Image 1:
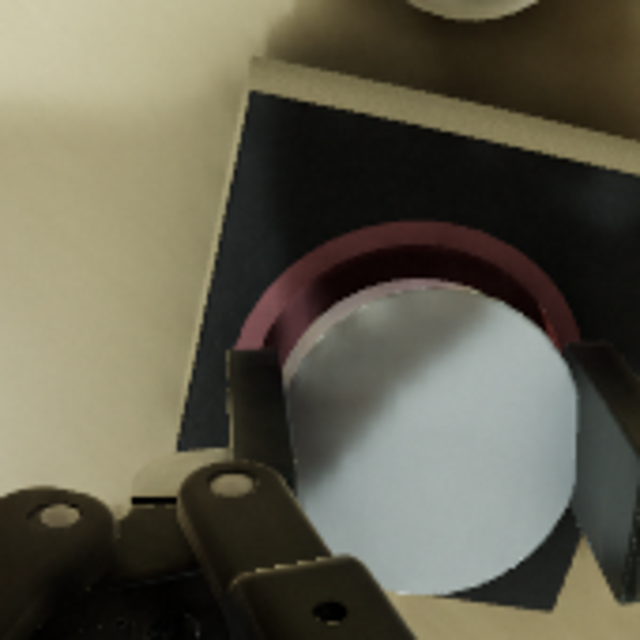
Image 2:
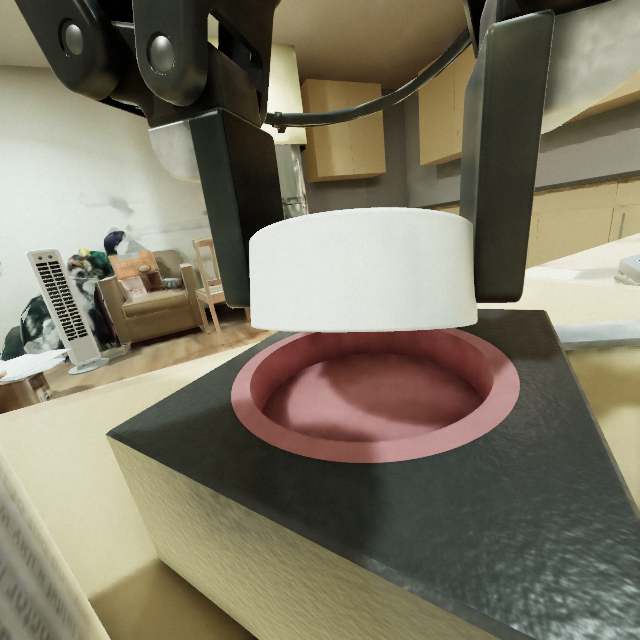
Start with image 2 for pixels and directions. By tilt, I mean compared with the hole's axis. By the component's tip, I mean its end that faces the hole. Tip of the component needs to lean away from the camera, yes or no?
Yes

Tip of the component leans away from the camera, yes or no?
No

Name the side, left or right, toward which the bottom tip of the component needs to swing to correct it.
right
